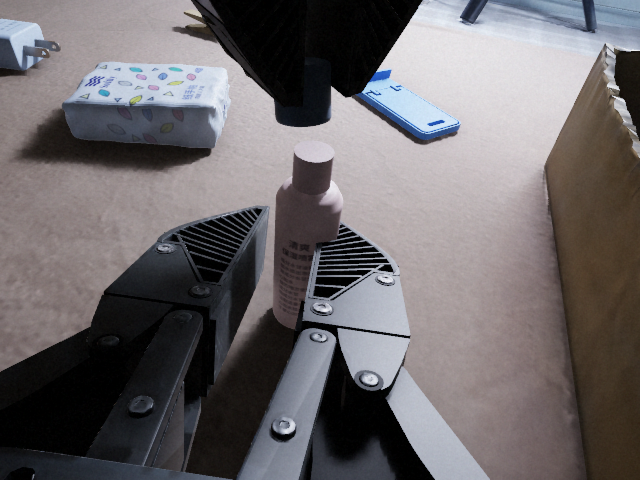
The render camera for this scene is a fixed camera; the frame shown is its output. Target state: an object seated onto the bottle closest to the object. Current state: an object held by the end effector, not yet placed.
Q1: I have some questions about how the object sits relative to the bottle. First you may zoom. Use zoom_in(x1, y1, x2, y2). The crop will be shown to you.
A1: zoom_in(250, 70, 370, 190)
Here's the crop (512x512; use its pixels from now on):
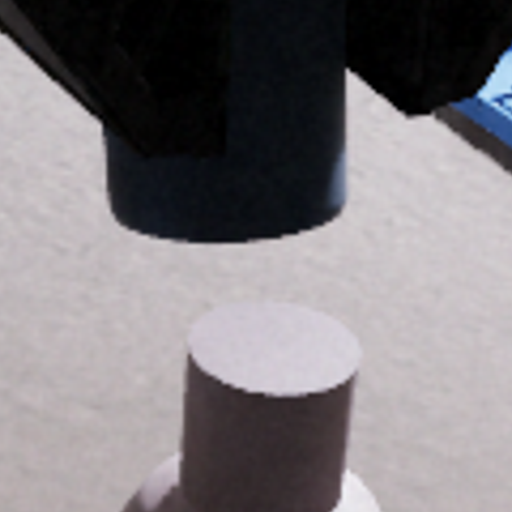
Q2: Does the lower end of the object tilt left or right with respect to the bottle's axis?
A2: right
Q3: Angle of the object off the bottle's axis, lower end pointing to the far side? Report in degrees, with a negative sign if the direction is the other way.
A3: -12.6
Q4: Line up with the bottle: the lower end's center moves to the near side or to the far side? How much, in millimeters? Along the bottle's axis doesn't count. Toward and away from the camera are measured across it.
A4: 2 mm to the near side
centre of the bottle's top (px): [274, 345]
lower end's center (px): [229, 214]
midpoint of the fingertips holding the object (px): [217, 56]
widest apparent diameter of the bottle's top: 173 px
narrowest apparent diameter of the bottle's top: 92 px
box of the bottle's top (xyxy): [188, 300, 361, 393]
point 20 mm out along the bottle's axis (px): [301, 50]
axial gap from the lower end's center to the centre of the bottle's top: 8 mm
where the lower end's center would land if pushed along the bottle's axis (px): [221, 327]
